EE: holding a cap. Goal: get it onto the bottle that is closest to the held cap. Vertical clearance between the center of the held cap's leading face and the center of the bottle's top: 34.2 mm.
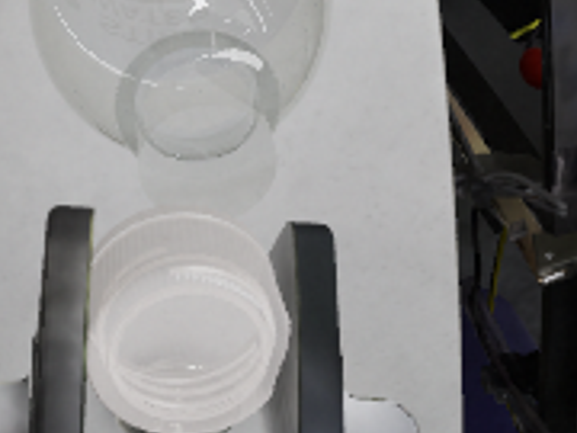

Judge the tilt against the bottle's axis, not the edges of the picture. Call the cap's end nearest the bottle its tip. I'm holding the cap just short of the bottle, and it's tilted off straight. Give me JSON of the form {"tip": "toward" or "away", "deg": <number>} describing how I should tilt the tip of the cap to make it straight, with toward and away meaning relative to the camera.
{"tip": "toward", "deg": 10}
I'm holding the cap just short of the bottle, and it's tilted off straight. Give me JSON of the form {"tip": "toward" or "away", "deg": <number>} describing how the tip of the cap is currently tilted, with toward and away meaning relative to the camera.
{"tip": "away", "deg": 10}
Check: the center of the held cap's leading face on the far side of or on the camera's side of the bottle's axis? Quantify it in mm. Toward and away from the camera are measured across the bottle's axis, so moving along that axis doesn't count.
12.8 mm to the far side
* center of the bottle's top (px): [198, 112]
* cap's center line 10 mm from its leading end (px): [183, 324]
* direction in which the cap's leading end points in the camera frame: [-0.09, -0.37, 0.92]
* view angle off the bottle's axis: 30°
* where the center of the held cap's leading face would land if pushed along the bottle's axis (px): [167, 175]
